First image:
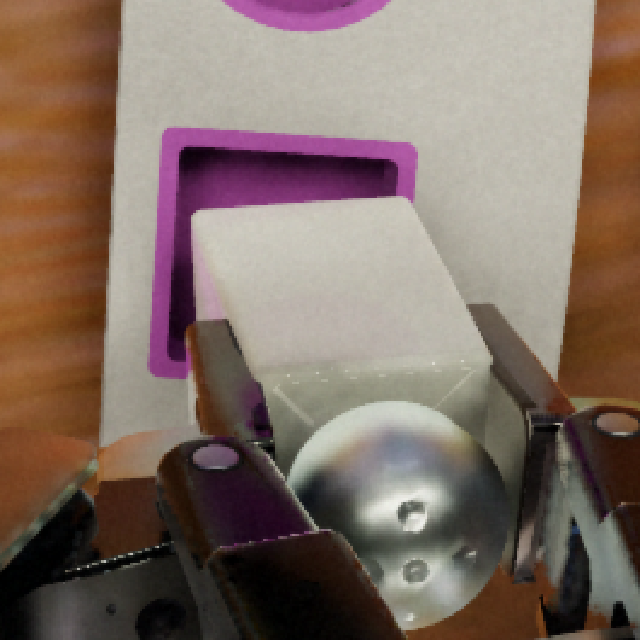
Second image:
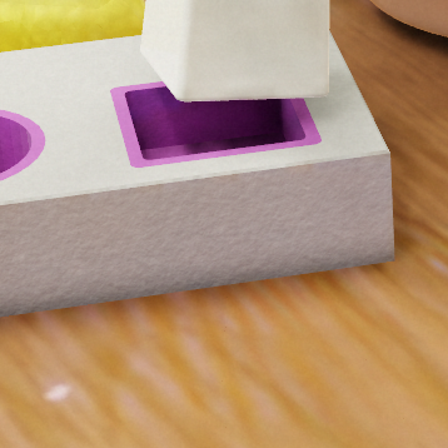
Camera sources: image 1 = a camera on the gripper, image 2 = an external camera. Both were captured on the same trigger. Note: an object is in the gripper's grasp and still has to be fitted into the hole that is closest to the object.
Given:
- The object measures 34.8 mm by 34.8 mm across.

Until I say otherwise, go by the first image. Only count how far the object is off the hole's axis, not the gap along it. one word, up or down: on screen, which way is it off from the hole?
down

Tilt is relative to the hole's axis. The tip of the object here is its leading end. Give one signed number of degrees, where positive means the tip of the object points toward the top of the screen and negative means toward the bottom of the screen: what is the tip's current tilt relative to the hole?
9

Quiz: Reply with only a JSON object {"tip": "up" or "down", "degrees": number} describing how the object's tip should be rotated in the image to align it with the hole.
{"tip": "down", "degrees": 9}

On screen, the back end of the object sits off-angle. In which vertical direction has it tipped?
Down

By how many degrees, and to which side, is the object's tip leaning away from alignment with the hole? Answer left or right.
5 degrees, left

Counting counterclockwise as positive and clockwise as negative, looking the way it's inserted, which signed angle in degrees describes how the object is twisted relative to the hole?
7°

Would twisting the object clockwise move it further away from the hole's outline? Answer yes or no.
No

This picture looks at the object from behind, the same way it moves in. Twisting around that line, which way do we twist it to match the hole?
Clockwise.

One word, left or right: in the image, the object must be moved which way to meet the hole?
left

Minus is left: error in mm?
3 mm
